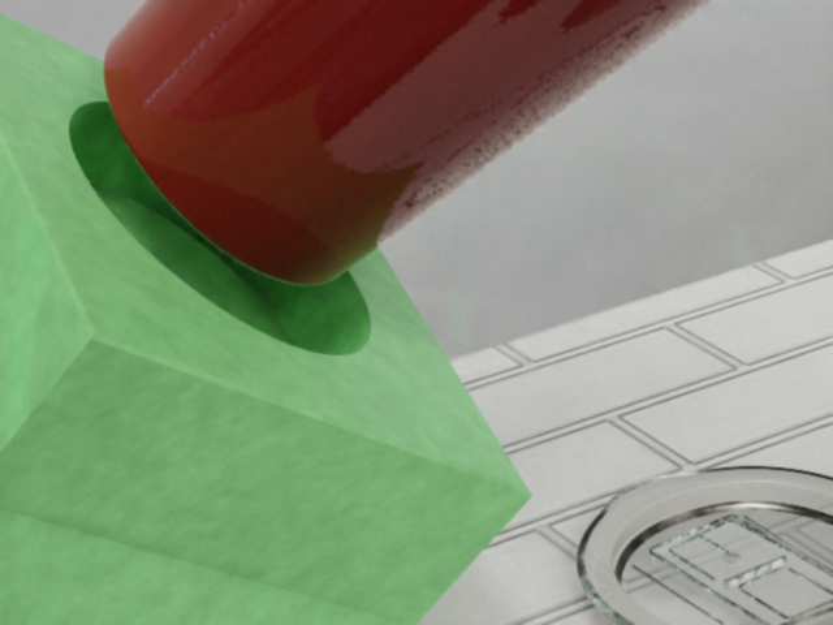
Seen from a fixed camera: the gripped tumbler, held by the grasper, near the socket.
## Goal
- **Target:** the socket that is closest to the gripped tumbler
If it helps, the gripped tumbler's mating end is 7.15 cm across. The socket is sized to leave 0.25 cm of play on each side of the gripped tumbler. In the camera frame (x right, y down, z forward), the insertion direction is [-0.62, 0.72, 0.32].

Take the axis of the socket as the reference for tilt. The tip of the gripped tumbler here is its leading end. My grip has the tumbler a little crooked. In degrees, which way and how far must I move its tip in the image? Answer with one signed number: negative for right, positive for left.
-8.1°
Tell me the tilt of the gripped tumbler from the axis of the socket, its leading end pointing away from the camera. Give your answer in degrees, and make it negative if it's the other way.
8.2
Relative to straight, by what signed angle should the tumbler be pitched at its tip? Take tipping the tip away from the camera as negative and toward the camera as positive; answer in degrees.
+8.2°
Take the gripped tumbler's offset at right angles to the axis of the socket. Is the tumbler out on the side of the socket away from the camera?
Yes
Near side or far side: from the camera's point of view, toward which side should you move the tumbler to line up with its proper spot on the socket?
Near side
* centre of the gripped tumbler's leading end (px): (227, 156)
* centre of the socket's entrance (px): (224, 225)
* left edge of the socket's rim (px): (77, 108)
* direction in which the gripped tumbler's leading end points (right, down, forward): [-0.69, 0.57, 0.43]
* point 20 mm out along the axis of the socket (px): (281, 153)
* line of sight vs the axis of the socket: 69.8°
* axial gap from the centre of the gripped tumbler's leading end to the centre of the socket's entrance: 7.3 mm
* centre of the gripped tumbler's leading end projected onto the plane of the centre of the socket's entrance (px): (206, 182)
